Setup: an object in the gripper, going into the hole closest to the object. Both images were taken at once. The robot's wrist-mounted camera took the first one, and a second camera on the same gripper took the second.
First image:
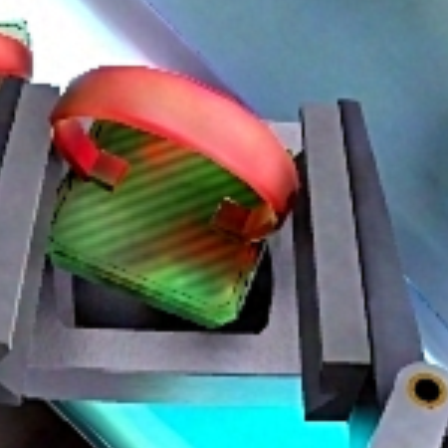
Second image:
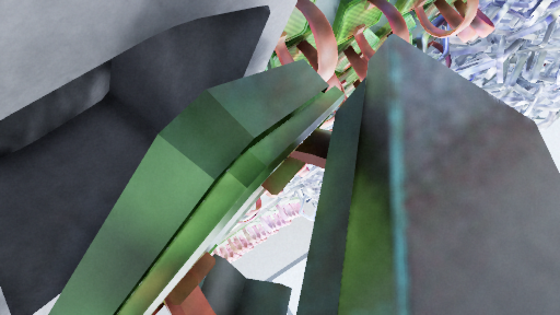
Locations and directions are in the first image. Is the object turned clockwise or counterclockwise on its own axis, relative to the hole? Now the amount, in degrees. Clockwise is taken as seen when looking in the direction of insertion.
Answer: 19.6 degrees clockwise
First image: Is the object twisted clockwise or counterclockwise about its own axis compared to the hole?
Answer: Clockwise
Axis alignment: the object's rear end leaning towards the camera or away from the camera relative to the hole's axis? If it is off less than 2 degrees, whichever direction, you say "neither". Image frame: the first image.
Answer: neither
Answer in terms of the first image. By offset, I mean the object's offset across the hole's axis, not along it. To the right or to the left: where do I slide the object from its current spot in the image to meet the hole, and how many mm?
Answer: To the left, 1 mm
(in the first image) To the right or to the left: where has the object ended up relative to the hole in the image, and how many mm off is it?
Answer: To the right, 1 mm
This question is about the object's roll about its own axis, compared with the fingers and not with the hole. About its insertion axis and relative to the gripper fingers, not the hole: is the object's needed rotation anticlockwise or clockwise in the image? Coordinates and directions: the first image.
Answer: anticlockwise
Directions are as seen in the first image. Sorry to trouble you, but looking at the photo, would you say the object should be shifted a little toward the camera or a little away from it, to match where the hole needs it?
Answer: toward
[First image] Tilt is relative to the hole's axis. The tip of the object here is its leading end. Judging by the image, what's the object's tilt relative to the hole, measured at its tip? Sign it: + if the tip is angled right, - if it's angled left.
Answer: -4.1°
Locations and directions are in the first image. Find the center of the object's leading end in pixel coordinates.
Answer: (167, 214)
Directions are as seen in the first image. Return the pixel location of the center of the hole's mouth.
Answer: (166, 237)
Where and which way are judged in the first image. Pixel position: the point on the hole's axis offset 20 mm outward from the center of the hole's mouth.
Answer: (161, 203)
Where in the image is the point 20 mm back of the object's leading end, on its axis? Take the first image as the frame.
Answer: (169, 175)
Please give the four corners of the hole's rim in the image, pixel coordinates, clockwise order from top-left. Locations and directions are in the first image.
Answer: (62, 147), (281, 153), (280, 334), (44, 326)
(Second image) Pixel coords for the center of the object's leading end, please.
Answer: (184, 182)
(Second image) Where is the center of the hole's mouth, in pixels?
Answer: (142, 168)
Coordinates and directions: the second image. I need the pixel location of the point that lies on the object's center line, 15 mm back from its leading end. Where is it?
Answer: (257, 247)
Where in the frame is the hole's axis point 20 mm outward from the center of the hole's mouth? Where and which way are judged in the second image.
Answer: (244, 257)
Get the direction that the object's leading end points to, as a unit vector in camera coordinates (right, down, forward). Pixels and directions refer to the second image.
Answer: [-0.75, -0.66, 0.04]
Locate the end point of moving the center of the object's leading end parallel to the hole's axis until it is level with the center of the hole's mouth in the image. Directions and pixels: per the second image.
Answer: (157, 159)
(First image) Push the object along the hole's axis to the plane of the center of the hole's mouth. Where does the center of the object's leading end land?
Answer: (169, 224)
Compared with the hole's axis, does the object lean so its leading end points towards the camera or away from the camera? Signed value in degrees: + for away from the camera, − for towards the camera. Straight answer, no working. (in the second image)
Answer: -4.0
